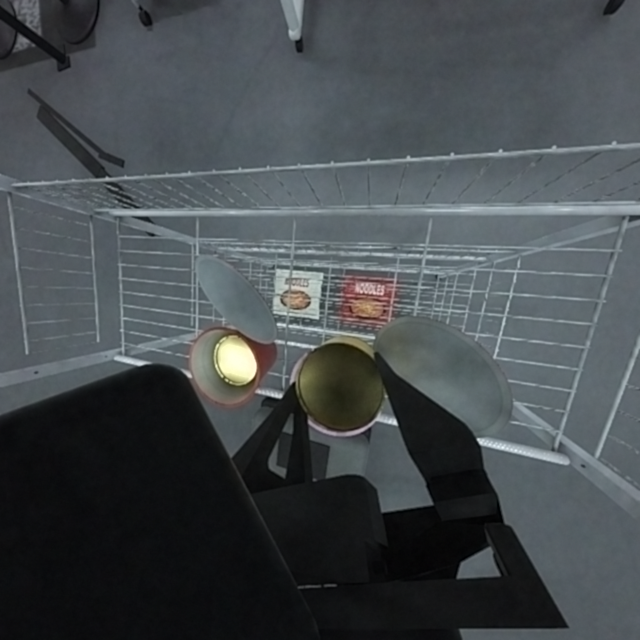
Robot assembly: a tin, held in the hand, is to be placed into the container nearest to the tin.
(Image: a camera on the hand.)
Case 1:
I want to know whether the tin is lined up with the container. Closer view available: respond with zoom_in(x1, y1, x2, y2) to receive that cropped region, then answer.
zoom_in(260, 270, 490, 500)
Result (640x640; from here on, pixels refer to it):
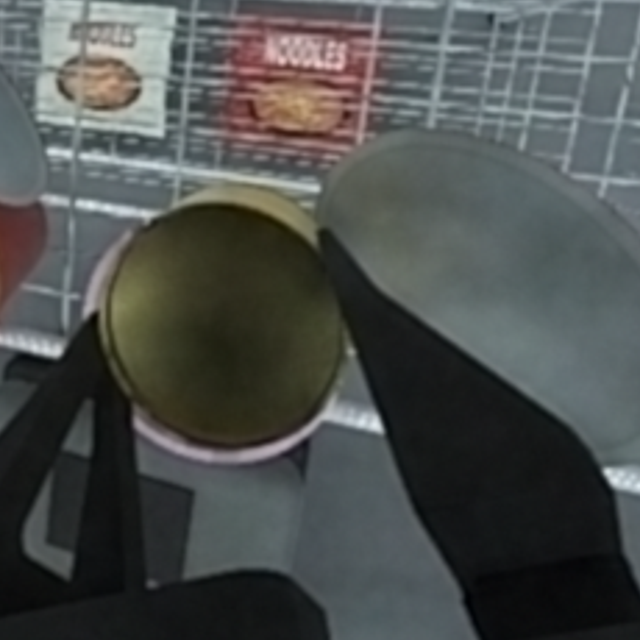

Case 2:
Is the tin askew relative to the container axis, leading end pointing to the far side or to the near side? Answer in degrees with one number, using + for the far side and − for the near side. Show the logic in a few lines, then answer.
Leading end at (238, 279)
30 mm back along its center line: (224, 312)
If it were straight, that would be at (224, 320)
The difference has a component of 7.0 px to the near side
At about 3.51 px/mm, that's 7.0 / 3.51 = 2.0 mm
Its tail end leans asin(2.0 / 30) = 4° that way, so its leading end points to the far side
So: 4

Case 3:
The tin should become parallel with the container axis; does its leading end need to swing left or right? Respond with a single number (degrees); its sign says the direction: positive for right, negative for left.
-2

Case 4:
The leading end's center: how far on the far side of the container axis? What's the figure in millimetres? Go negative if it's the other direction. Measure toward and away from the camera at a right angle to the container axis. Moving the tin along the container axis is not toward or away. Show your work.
Leading end at (238, 279), container at (207, 337)
Gap along the axis ≈ 15.7 mm
Pushed straight in, it lands at (243, 262)
Its miss has a component of 82.5 px to the near side
Scale that way ≈ 2.67 px/mm
Offset = 82.5 / 2.67 = 30.9 mm
So: -30.9
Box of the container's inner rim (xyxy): [93, 218, 334, 451]
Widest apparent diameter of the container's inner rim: 249 px
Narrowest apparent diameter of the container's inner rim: 221 px
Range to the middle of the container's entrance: 21.0 cm
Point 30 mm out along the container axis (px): (190, 382)
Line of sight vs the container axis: 28°
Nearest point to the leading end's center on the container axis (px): (199, 359)
